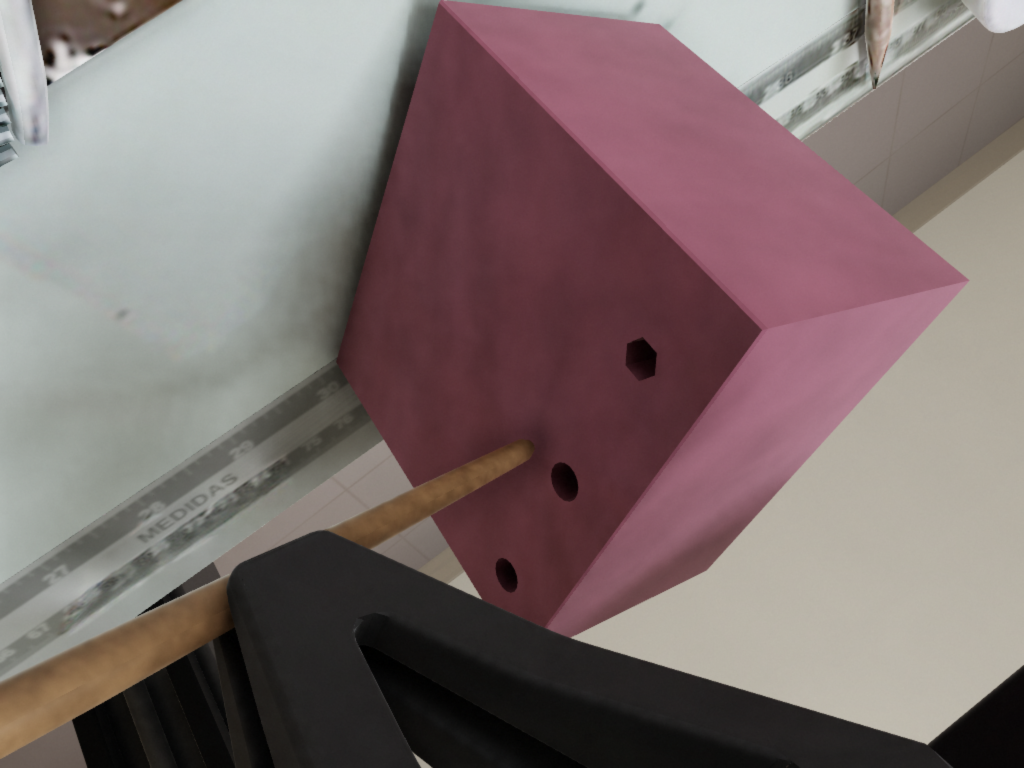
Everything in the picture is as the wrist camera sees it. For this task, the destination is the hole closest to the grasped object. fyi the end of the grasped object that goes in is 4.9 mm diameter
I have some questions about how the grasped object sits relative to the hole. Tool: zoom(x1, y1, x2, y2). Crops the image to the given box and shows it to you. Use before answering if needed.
zoom(390, 260, 680, 550)
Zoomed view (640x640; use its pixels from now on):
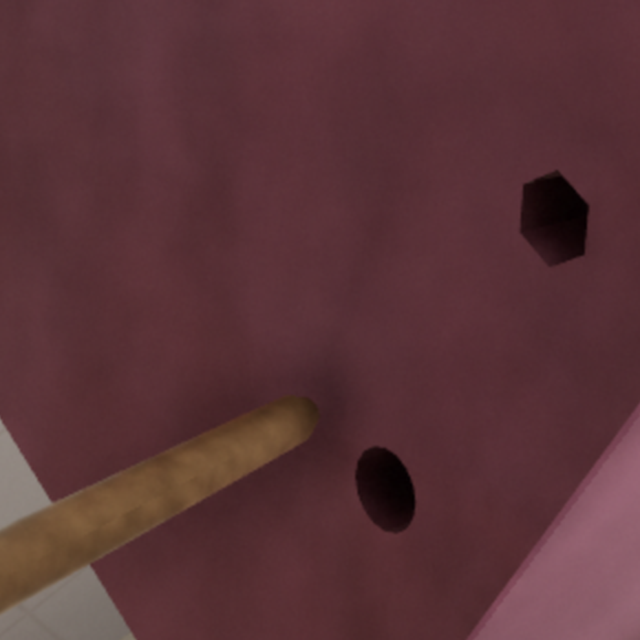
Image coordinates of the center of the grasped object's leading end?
(305, 412)
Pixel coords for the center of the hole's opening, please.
(385, 489)
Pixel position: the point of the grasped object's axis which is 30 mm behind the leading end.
(59, 539)
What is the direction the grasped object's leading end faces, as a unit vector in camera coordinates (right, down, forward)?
[0.56, -0.22, 0.80]
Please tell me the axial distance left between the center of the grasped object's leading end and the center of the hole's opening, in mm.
1.7 mm
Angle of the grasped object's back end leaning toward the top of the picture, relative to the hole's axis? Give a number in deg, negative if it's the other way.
-7
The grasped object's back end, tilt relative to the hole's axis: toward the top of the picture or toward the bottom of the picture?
Down
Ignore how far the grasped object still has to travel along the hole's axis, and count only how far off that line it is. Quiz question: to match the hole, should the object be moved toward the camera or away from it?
Toward it
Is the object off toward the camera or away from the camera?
away from the camera
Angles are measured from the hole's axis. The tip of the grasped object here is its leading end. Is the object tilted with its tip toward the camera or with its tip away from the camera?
It's tilted 16° with its tip away from the camera.
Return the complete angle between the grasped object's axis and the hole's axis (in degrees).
17 deg
